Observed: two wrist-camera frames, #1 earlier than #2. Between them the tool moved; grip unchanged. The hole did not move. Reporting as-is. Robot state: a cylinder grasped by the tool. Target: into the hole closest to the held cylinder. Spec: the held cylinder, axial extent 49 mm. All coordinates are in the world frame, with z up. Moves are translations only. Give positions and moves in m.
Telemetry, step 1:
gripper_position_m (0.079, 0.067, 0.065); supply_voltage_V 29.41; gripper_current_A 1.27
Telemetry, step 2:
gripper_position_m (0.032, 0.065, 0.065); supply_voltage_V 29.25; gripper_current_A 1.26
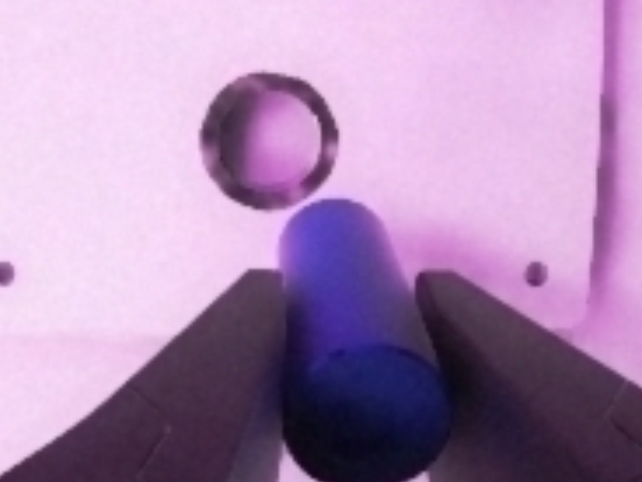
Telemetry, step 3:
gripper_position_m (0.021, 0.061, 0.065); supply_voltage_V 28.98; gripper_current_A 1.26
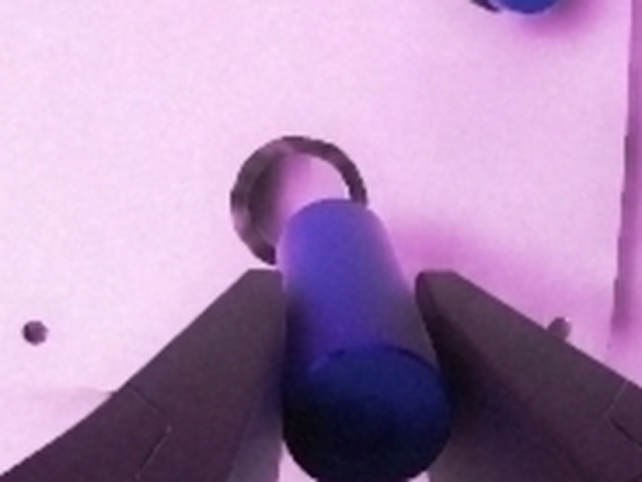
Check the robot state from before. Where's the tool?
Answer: (0.021, 0.061, 0.065)
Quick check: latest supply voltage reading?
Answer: 28.98 V
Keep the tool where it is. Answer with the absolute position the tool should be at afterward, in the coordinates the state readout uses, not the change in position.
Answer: (0.021, 0.061, 0.065)
